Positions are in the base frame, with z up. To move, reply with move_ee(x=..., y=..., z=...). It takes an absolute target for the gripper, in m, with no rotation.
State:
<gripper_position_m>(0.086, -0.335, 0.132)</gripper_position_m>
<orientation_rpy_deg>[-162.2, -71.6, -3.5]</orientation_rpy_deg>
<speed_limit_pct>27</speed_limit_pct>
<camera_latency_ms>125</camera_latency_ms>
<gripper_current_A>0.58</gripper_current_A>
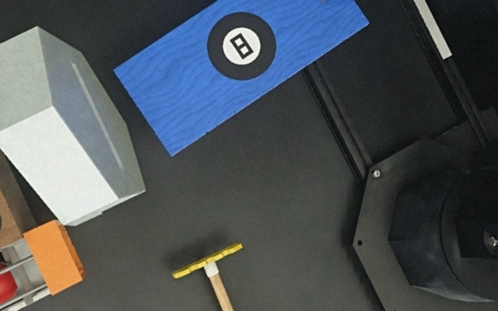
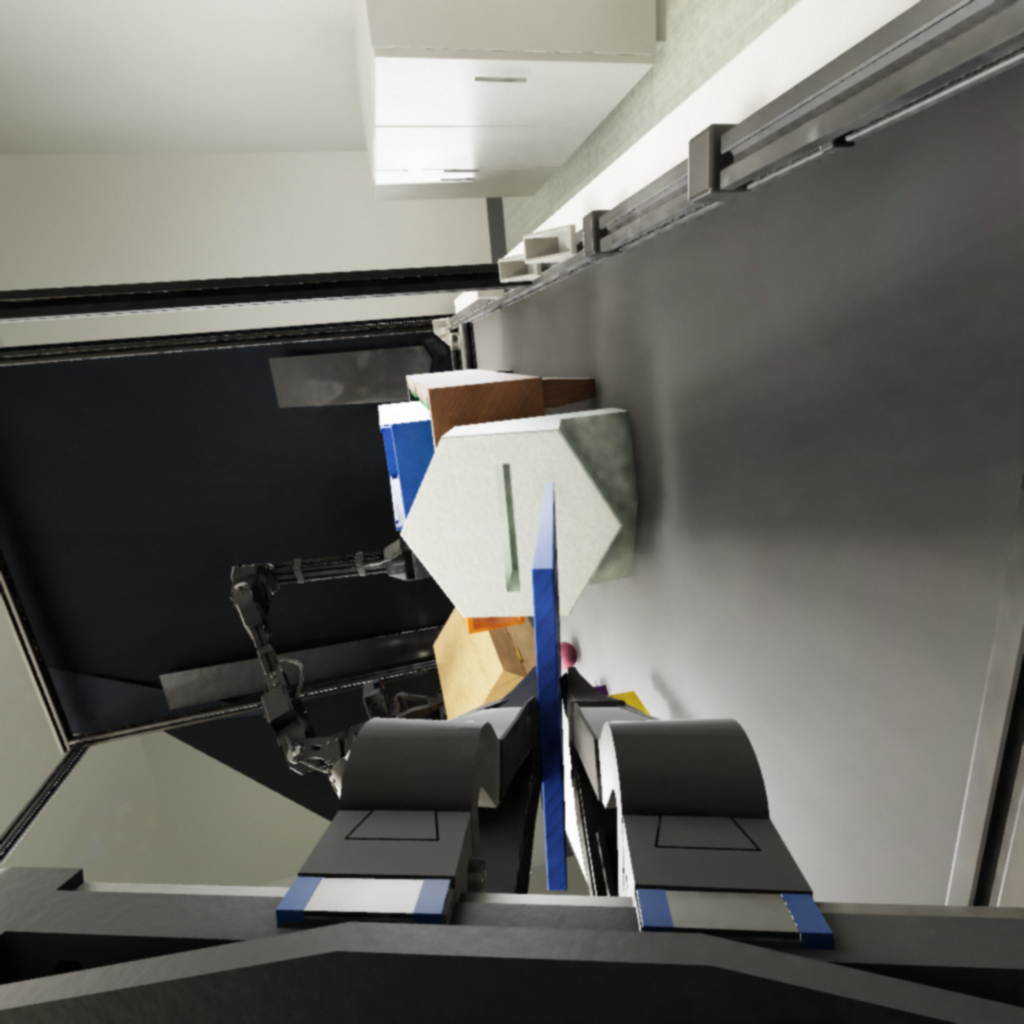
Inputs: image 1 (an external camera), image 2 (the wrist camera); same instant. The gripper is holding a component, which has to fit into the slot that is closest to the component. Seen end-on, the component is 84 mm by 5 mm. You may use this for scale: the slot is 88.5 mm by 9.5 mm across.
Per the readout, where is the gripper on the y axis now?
-0.335 m
